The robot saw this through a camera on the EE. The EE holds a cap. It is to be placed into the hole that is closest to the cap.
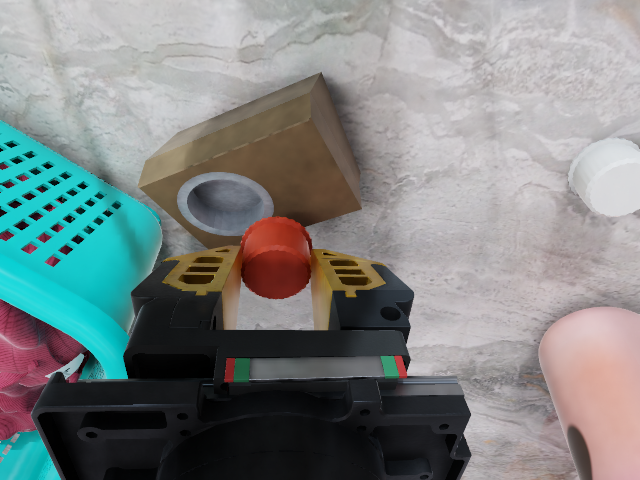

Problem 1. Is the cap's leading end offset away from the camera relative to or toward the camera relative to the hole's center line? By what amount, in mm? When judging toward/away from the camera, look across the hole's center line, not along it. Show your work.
Leading end at [276, 246], hole at [226, 206]
Gap along the axis ≈ 17.3 mm
Pushed straight in, it lands at [277, 218]
Its miss has a component of 6.6 px away from the camera
Scale that way ≈ 1.38 px/mm
Offset = 6.6 / 1.38 = 4.8 mm
Answer: 4.8 mm away
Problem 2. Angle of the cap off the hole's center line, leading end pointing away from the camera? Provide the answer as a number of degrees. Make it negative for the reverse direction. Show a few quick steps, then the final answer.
Leading end at [276, 246]
20 mm back along its center line: [276, 274]
If it were straight, that would be at [275, 283]
The difference has a component of 7.7 px toward the camera
At about 1.27 px/mm, that's 7.7 / 1.27 = 6.1 mm
Its tail end leans asin(6.1 / 20) = 18° that way, so its leading end points away from the camera
Answer: 18
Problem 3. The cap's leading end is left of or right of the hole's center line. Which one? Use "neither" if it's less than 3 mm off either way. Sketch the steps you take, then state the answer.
Leading end at [276, 246], hole at [226, 206]
Gap along the axis ≈ 17.3 mm
Pushed straight in, it lands at [277, 218]
Its miss has a component of 52.4 px right
Scale that way ≈ 2.12 px/mm
Offset = 52.4 / 2.12 = 24.7 mm
Answer: Right
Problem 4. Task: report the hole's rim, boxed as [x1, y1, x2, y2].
[187, 179, 264, 230]
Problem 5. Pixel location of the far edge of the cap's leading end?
[273, 274]
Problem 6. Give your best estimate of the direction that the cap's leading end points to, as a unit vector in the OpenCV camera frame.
[-0.07, -0.57, 0.82]
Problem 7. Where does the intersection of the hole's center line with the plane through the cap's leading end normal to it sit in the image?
[222, 235]
